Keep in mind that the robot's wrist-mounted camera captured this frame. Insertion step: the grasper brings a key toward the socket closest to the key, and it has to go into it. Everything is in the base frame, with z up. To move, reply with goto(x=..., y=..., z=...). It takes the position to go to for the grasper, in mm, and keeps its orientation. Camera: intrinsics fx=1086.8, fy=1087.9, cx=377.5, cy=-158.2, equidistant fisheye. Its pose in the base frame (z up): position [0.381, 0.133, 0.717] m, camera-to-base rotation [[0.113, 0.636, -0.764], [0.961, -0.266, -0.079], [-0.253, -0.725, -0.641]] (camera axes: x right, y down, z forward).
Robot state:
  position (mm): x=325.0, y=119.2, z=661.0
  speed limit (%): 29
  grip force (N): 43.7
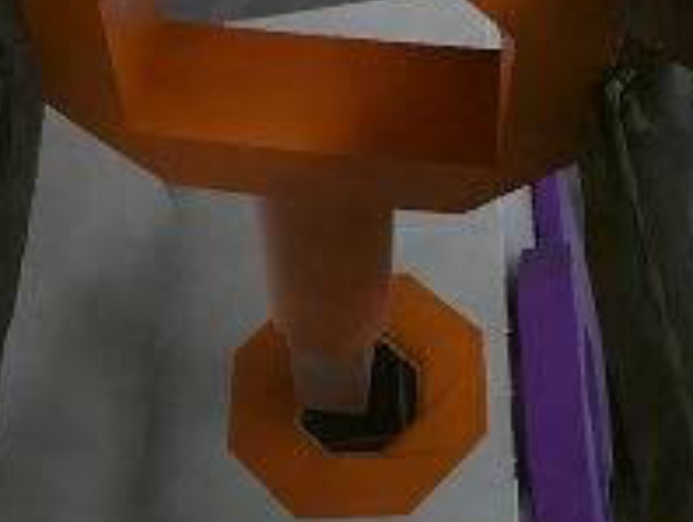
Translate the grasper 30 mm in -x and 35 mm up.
goto(x=295.0, y=119.2, z=696.0)
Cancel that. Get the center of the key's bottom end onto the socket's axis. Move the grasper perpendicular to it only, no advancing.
goto(x=324.8, y=120.8, z=661.0)
